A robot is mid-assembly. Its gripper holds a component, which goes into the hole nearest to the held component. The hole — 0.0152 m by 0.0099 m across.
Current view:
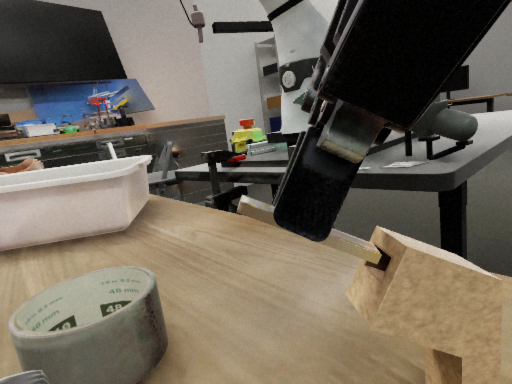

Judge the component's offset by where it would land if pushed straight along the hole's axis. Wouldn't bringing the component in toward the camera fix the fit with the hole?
No
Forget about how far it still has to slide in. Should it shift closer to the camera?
No
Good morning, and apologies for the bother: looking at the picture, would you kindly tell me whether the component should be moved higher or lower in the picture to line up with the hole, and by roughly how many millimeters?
Lower, by 2.7 mm
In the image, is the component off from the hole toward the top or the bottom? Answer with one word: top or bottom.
top
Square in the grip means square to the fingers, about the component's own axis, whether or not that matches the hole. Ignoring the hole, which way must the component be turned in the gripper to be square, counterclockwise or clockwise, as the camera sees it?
It must be turned counterclockwise in the gripper.
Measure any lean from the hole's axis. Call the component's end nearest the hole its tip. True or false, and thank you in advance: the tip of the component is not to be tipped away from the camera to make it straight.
False
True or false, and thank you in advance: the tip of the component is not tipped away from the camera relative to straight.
True
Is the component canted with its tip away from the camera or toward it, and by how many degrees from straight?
Tip toward the camera, 7°
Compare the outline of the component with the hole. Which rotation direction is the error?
Clockwise
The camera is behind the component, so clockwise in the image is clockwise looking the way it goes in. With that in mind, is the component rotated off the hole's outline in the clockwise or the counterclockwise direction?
It's rotated off in the clockwise direction.
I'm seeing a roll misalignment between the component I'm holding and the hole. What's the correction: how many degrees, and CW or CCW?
9° CCW
